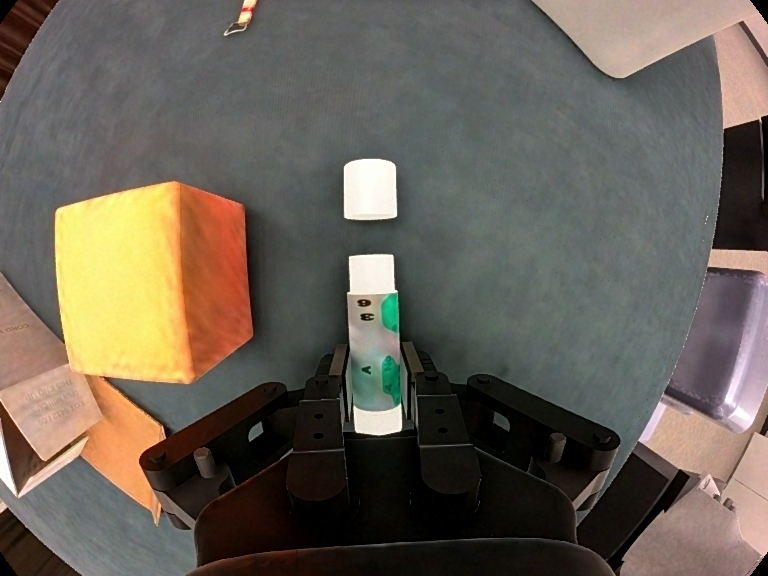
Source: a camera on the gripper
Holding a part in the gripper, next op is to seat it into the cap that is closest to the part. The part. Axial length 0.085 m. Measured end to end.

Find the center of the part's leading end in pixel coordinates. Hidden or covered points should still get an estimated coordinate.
[371, 256]
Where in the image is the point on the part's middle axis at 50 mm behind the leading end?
[375, 363]
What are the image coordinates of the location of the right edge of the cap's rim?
[393, 216]
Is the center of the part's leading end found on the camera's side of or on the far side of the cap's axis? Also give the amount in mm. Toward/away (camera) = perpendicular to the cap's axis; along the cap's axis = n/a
Can't tell exactly from this view: somewhere between 1.0 mm to the camera's side and 16.0 mm to the far side. I'd look again from closer, or from another side.
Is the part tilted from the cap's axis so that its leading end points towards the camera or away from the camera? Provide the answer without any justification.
away
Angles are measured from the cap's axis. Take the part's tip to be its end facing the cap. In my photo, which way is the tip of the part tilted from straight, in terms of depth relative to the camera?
Away from the camera
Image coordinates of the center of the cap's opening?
[370, 216]
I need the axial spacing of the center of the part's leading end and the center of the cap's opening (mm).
17.7 mm
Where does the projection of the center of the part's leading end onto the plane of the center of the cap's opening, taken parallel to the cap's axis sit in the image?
[370, 217]
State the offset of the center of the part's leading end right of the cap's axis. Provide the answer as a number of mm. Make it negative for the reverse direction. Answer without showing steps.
-0.2
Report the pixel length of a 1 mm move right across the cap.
2.2
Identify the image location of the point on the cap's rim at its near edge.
[370, 213]
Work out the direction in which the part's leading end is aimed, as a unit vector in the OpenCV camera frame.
[-0.04, -1.00, -0.04]
